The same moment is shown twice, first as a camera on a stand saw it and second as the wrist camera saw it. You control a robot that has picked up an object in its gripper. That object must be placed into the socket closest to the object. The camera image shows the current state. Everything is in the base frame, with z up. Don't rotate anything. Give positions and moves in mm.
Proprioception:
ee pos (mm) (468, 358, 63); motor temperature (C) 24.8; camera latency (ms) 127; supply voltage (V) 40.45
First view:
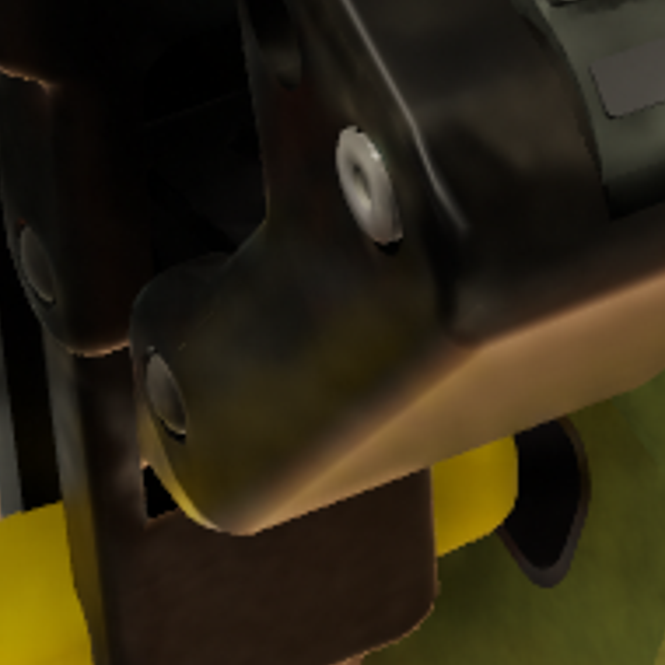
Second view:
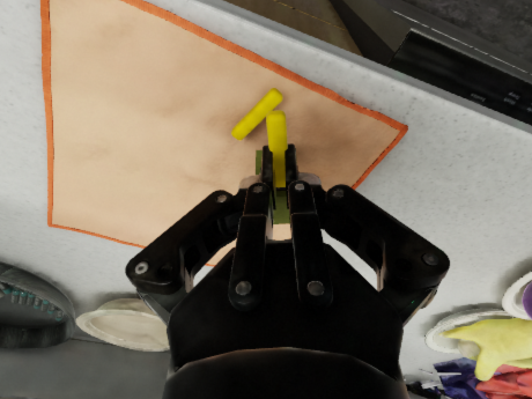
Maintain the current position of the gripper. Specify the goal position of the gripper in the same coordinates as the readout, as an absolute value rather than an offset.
(468, 358, 63)
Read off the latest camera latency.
127 ms
